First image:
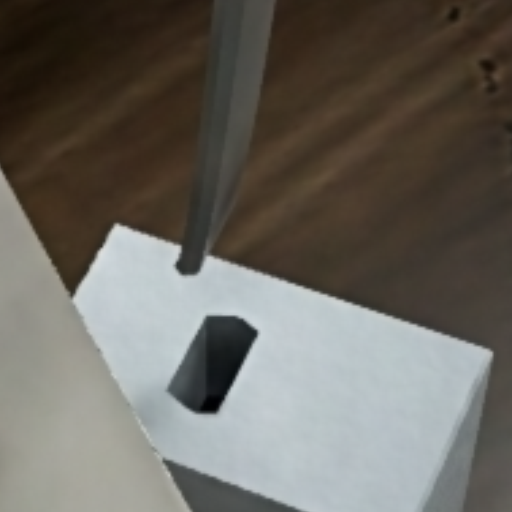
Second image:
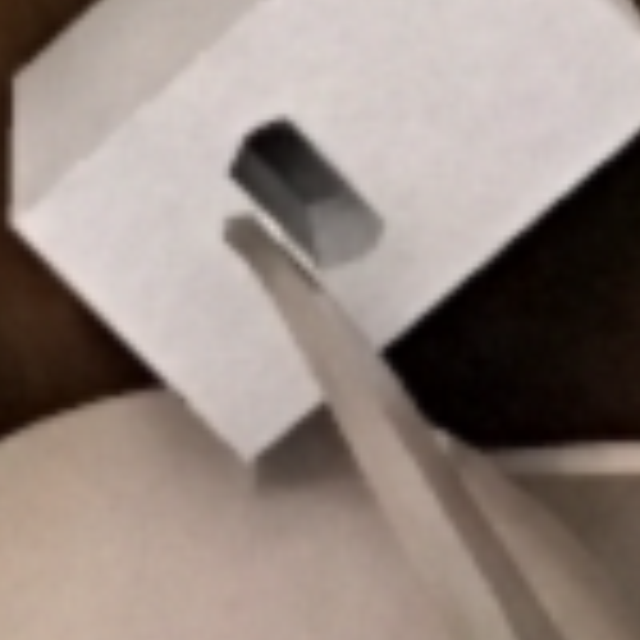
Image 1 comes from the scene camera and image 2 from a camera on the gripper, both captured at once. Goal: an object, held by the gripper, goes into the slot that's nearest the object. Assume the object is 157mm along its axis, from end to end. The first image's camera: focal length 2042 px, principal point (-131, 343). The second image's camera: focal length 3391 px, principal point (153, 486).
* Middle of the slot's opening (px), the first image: (212, 362)
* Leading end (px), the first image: (203, 240)
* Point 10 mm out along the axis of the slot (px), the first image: (212, 306)
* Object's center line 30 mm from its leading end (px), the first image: (231, 47)
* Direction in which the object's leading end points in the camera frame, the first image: [0.06, 0.51, 0.86]
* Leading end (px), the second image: (276, 264)
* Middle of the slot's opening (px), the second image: (306, 197)
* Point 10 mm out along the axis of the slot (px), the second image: (316, 241)
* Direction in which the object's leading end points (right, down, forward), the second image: [-0.13, -0.33, 0.93]
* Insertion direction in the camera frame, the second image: [-0.03, -0.38, 0.92]
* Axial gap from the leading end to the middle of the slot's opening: 16.7 mm
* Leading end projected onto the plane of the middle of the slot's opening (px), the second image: (261, 190)
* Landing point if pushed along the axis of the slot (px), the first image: (204, 337)
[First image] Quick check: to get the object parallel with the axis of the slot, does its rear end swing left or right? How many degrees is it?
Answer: Left, 5°
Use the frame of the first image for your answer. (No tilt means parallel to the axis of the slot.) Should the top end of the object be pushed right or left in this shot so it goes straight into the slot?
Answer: Left.
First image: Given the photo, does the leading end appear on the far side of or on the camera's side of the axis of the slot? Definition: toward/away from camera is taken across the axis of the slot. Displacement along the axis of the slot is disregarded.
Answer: Far side
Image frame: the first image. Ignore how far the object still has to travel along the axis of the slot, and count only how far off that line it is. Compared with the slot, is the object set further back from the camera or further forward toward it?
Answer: Further back
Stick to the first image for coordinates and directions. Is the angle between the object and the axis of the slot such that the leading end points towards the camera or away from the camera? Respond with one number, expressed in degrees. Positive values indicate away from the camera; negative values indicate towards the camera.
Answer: +4
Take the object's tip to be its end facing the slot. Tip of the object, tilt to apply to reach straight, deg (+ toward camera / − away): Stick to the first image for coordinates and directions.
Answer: 4°
